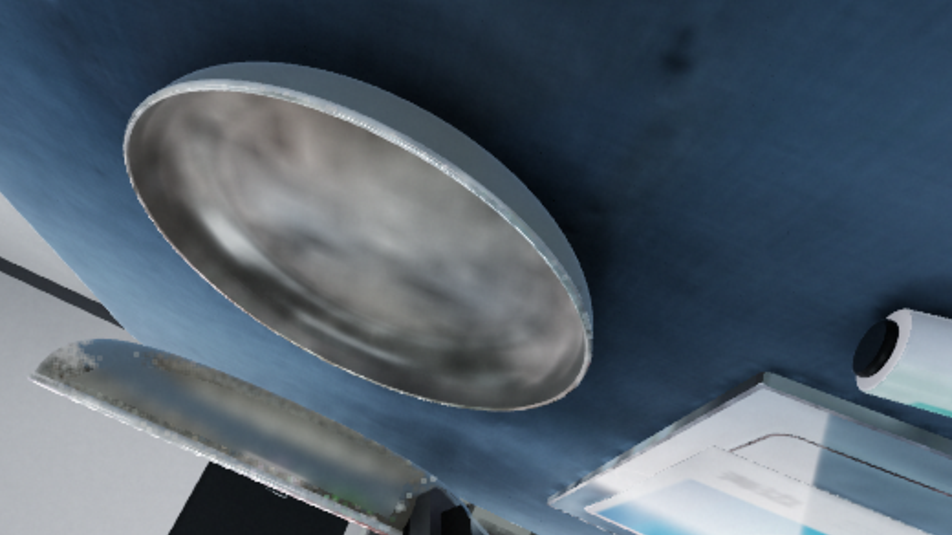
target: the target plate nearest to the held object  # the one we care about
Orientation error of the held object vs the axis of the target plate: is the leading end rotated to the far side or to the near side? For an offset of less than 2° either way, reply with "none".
near side

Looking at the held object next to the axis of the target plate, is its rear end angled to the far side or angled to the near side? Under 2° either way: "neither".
far side

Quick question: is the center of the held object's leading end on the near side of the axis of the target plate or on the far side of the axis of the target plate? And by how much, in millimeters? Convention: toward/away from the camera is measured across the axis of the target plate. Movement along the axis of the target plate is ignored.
far side, 24.1 mm

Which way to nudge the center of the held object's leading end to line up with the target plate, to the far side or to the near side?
near side

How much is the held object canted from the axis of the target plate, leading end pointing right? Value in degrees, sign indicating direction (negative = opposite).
-3

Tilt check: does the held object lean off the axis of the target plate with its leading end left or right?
left

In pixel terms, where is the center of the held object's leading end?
(286, 423)

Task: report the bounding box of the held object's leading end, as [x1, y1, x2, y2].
[108, 334, 459, 496]

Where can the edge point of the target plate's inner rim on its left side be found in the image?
(131, 175)

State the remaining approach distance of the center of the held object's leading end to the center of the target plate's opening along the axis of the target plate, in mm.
36.8 mm

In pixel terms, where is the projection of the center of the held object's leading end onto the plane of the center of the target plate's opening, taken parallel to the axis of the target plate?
(339, 323)

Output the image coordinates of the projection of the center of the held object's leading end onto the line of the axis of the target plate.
(286, 405)
